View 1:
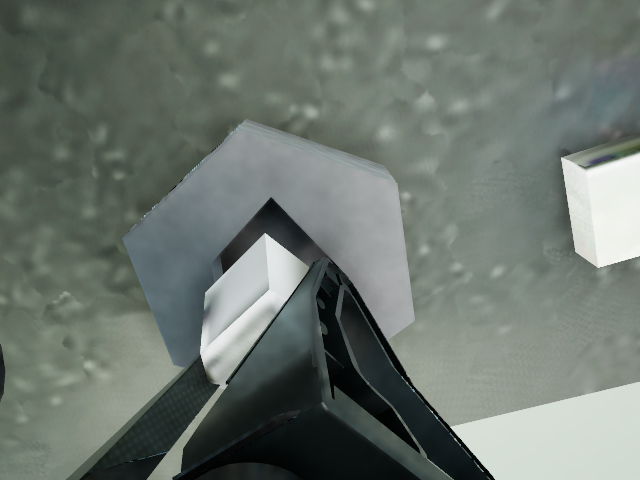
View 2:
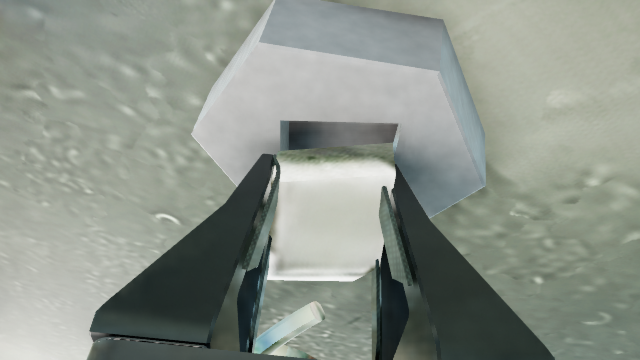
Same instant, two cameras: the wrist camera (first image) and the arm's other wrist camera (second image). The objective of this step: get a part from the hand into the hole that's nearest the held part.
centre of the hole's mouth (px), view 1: [276, 282]
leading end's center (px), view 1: [272, 303]
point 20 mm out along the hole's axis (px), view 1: [272, 317]
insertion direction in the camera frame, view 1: [-0.04, -0.39, 0.92]
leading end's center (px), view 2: [329, 192]
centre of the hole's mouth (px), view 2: [335, 160]
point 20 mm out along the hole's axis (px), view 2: [324, 210]
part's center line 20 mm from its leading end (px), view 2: [326, 235]
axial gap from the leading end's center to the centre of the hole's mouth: 12.6 mm
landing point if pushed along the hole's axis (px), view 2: [336, 161]
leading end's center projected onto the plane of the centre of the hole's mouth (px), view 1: [275, 282]

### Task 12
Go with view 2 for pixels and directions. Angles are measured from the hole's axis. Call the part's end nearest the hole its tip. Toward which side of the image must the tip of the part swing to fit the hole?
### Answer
Right

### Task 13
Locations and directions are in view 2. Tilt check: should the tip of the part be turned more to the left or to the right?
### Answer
right

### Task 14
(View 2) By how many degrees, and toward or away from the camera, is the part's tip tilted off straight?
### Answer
17 degrees, away from the camera.

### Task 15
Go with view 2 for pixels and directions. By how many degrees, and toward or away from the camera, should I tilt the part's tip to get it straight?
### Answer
17 degrees, toward the camera.
